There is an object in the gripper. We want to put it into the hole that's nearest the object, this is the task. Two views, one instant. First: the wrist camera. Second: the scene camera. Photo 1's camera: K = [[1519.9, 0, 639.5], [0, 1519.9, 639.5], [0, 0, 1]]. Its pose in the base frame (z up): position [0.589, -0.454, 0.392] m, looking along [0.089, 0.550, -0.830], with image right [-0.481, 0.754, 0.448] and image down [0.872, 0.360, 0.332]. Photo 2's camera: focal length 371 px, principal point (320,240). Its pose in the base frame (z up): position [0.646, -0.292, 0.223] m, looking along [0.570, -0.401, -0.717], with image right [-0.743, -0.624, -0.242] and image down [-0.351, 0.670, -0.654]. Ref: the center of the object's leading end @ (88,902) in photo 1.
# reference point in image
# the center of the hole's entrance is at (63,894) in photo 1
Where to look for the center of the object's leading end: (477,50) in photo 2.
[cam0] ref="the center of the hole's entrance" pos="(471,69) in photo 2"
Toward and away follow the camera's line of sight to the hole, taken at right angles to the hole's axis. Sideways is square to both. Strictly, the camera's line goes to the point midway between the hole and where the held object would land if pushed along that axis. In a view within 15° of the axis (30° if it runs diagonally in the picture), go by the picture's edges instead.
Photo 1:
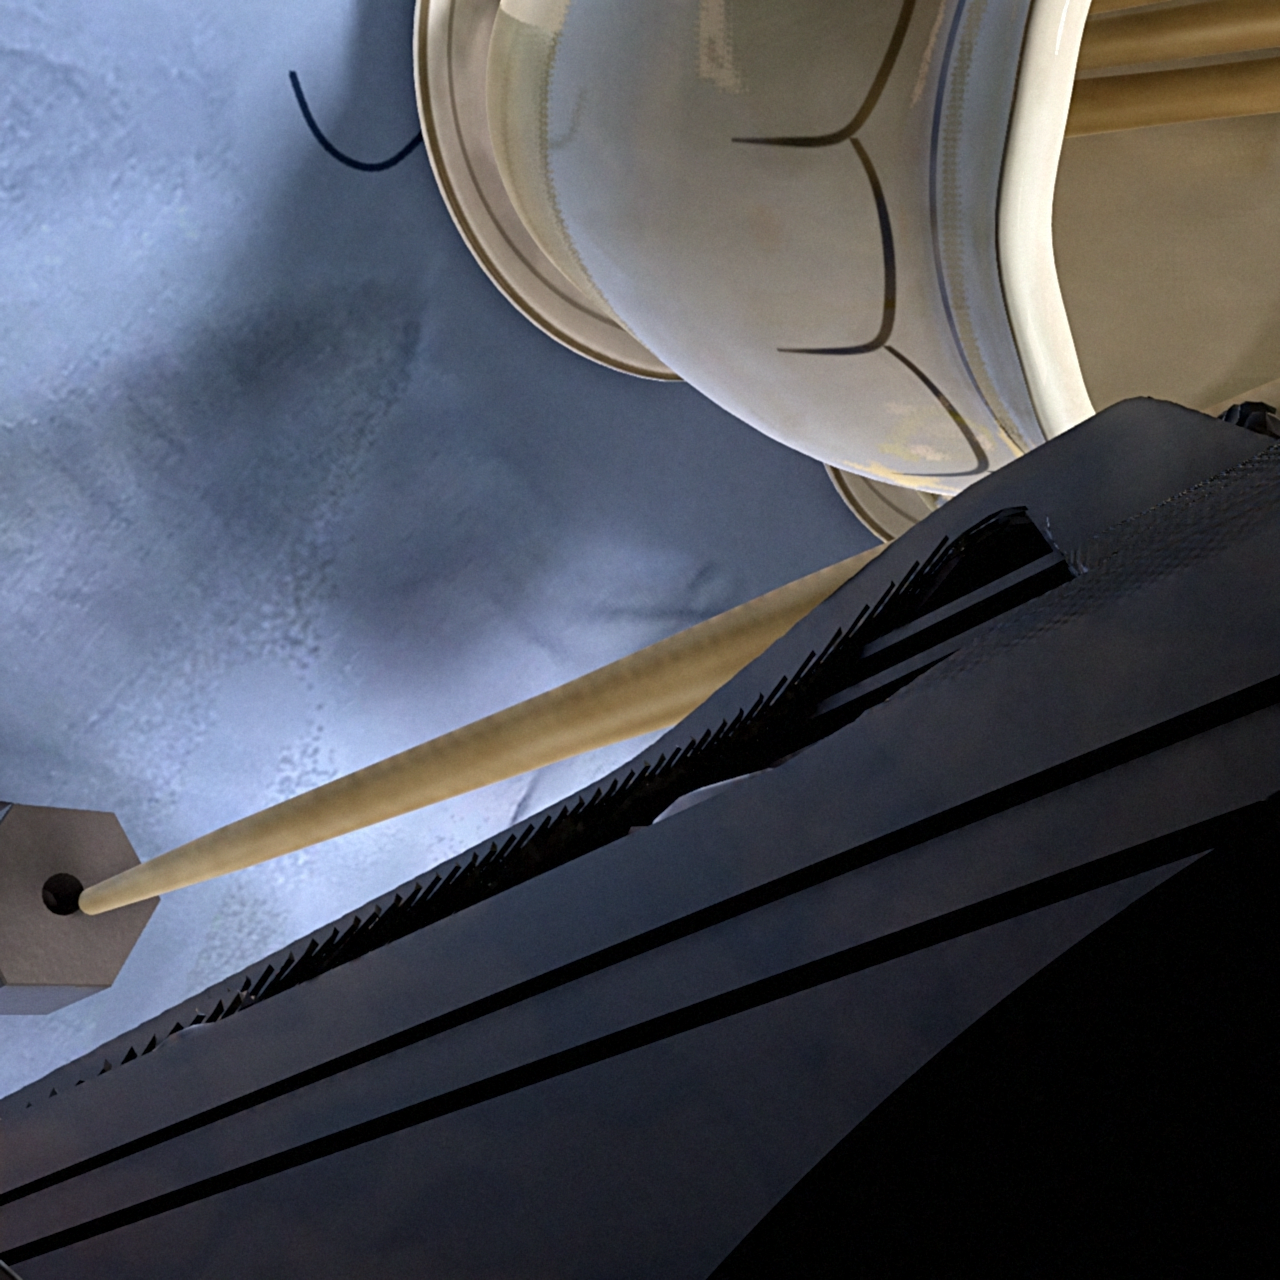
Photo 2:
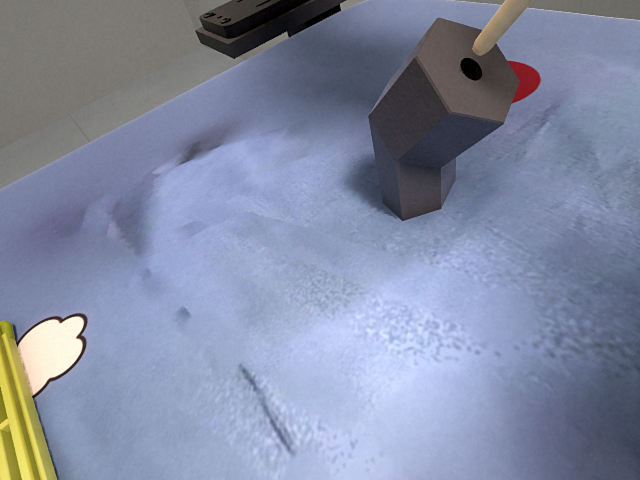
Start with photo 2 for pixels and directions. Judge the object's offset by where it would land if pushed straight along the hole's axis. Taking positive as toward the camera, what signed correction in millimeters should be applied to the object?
-2.1 mm
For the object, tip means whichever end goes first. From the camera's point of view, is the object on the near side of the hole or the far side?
The near side.
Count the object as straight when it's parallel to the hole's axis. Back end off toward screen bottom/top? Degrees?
Toward screen top, 5°
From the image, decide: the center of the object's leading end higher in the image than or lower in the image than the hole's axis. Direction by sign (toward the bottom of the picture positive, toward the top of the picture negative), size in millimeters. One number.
-2.0
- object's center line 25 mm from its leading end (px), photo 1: (154,877)
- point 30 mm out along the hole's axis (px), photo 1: (150,845)
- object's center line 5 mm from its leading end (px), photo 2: (492,32)
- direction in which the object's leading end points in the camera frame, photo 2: [-0.27, 0.33, 0.91]
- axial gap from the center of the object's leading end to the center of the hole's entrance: 5.6 mm
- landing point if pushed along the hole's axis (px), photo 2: (461,67)
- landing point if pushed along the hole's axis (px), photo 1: (73,910)
